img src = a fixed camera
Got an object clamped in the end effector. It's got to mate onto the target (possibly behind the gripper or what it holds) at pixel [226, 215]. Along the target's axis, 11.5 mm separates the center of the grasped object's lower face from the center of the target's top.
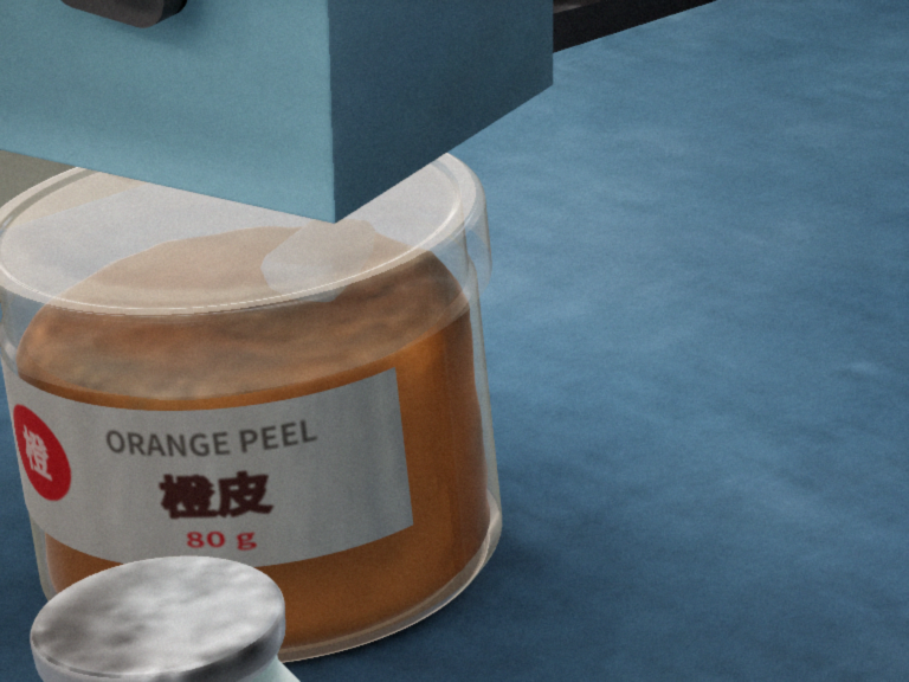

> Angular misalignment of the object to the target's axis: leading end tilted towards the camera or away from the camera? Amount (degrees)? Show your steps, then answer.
If it were straight, the object would be seen about 71° from end-on
It's seen about 69° from end-on
Its rear end leans 71 - 69 = 2° towards the camera, so its leading end points away from the camera
So: away, 2°
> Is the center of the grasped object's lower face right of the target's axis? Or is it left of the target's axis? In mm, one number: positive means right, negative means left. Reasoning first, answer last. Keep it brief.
Leading end at [272, 115], target at [226, 215]
Gap along the axis ≈ 11.5 mm
Pushed straight on, it lands at [280, 179]
Its miss has a component of 58.2 px right
Scale that way ≈ 5.99 px/mm
Offset = 58.2 / 5.99 = 9.7 mm
So: 9.7
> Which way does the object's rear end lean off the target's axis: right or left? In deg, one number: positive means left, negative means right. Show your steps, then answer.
Leading end at [272, 115]
20 mm back along its center line: [267, 1]
If it were straight, that would be at [257, 1]
The difference has a component of 9.8 px right
At about 6.06 px/mm, that's 9.8 / 6.06 = 1.6 mm
Its rear end leans asin(1.6 / 20) = 5° that way, so its leading end points left
So: -5
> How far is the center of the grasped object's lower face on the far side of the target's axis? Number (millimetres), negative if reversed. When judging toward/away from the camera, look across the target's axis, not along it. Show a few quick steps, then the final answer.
Leading end at [272, 115], target at [226, 215]
Gap along the axis ≈ 11.5 mm
Pushed straight on, it lands at [280, 179]
Its miss has a component of 28.5 px away from the camera
Scale that way ≈ 2.07 px/mm
Offset = 28.5 / 2.07 = 13.8 mm
So: 13.8
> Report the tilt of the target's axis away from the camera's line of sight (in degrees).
70°
